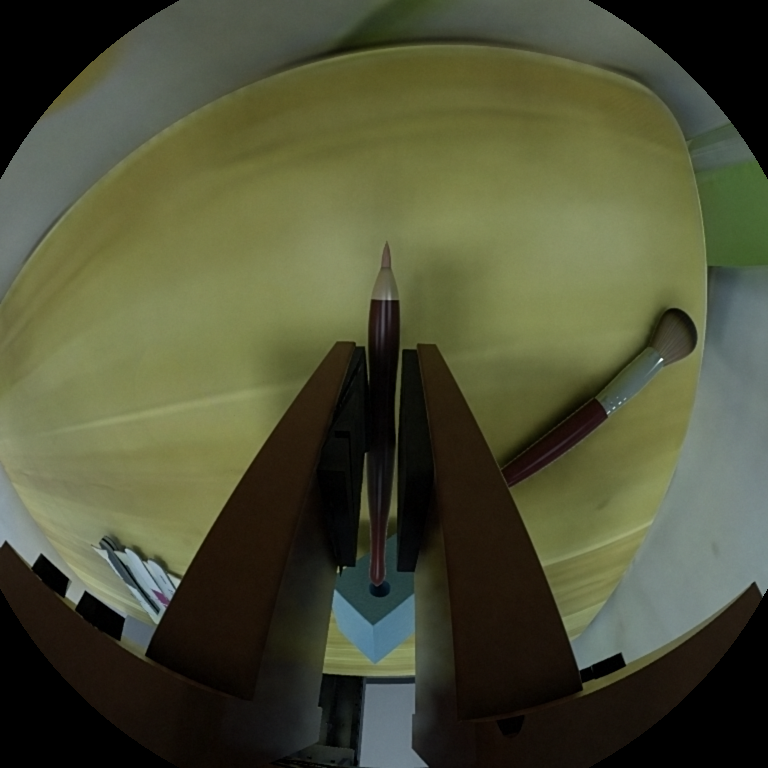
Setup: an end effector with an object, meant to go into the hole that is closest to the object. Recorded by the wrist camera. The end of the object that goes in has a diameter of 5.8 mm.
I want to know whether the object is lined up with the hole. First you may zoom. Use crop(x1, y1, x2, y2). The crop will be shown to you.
crop(300, 530, 450, 680)
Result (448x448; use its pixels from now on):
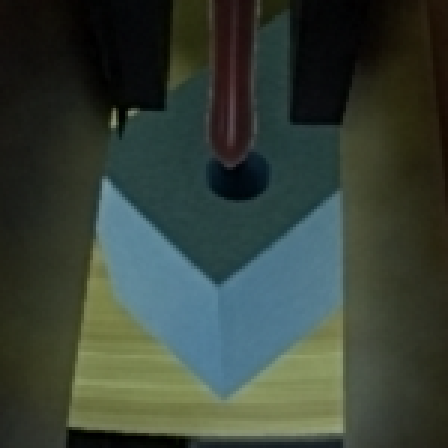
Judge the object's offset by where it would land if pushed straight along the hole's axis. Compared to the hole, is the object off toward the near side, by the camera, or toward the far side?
Toward the near side, 9.0 mm.
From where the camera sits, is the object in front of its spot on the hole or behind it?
in front
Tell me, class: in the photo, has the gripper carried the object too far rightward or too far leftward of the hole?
It has carried it too far leftward.
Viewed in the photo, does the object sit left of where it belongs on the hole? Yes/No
Yes
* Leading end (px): [230, 166]
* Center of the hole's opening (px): [238, 174]
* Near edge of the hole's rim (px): [238, 201]
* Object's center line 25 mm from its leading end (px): [233, 41]
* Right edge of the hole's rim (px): [271, 174]
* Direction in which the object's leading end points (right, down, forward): [-0.03, 0.95, 0.31]
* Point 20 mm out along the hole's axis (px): [238, 101]
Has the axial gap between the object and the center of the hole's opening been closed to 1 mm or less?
No
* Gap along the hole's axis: 17.8 mm
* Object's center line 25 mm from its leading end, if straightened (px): [228, 50]
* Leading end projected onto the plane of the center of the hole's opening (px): [231, 226]
